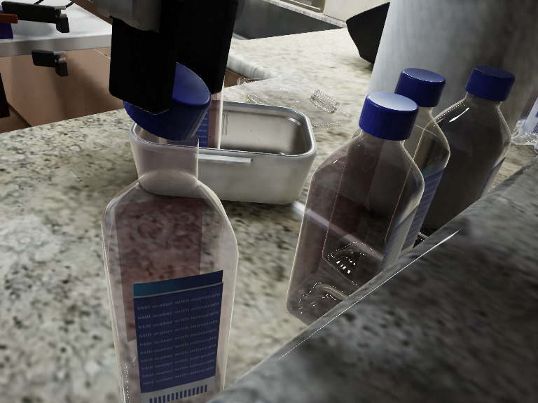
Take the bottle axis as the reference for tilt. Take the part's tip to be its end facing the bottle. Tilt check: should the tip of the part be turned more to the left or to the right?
right
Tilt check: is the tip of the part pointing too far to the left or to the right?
left
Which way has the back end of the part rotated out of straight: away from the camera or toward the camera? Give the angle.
Toward the camera, 11°
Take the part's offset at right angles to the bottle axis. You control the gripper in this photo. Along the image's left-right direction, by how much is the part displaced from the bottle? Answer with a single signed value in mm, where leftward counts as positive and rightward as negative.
+2.4 mm
